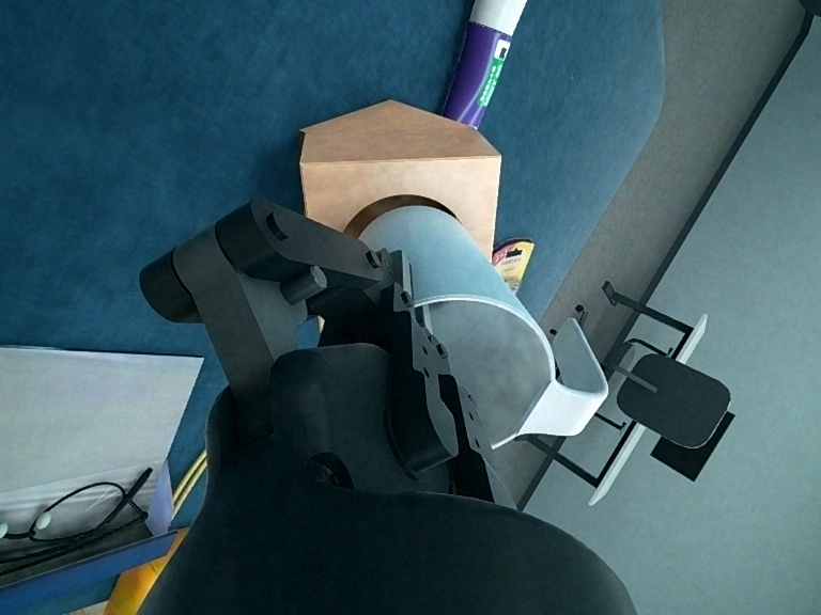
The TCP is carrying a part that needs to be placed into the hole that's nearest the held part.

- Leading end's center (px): [413, 262]
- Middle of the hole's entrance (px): [403, 258]
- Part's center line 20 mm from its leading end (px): [417, 280]
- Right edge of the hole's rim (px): [468, 241]
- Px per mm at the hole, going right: 1.9
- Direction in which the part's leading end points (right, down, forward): [-0.12, -0.53, 0.84]
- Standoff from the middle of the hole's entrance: 0.5 mm
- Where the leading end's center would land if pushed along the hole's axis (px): [412, 261]
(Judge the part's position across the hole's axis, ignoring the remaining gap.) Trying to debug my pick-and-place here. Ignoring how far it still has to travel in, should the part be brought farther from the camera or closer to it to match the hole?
Closer
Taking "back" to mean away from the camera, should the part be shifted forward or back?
forward
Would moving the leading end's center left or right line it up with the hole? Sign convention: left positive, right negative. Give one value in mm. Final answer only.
4.1
